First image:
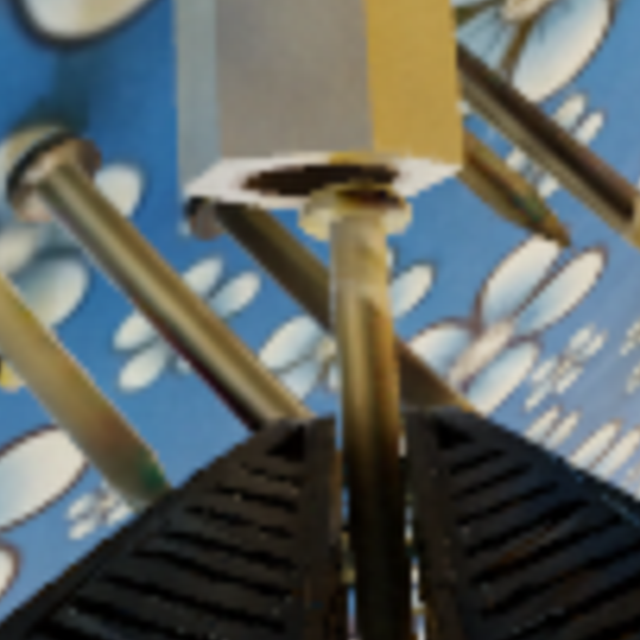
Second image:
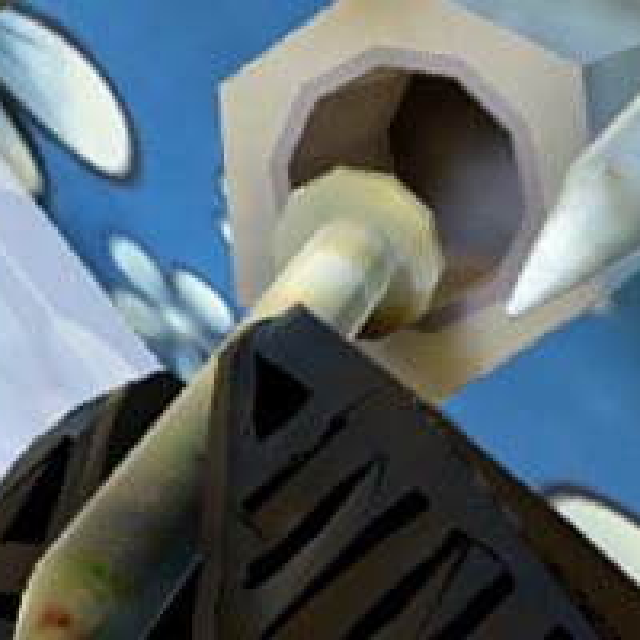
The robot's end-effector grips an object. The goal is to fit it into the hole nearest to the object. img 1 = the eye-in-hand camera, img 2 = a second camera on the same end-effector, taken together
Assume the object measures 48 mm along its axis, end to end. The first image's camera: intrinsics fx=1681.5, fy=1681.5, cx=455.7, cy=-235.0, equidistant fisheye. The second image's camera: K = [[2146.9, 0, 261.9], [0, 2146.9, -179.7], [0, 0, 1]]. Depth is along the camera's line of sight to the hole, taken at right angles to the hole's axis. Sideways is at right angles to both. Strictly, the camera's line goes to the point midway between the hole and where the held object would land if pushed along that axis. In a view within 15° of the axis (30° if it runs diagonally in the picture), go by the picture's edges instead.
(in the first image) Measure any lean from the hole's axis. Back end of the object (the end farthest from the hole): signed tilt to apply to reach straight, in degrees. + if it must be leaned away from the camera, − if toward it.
10°

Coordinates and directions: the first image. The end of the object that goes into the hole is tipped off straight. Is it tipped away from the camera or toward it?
away

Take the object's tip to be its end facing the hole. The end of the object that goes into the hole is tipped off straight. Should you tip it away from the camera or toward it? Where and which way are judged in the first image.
toward

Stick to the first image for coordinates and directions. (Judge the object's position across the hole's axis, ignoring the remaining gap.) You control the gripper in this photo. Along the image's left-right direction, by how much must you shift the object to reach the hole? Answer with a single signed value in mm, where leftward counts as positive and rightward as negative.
+2.7 mm

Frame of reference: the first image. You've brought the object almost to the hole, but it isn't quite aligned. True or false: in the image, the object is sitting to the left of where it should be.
False

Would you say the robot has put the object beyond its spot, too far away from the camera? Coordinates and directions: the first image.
No

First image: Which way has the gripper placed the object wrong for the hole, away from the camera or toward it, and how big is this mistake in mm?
Toward the camera, 1.7 mm.
